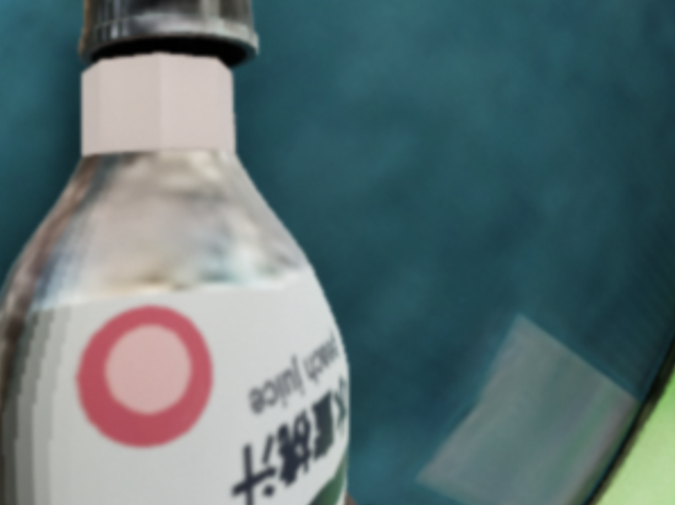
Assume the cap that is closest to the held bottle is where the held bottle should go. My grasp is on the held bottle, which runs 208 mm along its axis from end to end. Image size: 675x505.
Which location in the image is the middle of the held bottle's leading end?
(157, 72)

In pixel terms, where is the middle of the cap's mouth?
(168, 58)

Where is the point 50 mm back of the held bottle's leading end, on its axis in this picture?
(161, 341)

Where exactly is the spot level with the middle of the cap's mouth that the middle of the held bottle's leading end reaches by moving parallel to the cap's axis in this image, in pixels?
(156, 59)

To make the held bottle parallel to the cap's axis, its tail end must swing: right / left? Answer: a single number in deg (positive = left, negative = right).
0

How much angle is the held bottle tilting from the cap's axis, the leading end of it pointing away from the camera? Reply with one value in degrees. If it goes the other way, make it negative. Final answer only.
0

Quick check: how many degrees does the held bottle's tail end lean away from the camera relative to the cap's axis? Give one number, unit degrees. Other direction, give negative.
0

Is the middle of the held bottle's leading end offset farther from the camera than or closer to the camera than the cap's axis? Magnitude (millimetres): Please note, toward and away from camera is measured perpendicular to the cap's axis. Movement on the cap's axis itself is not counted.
farther, 1 mm

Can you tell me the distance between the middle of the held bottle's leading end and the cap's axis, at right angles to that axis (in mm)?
2 mm
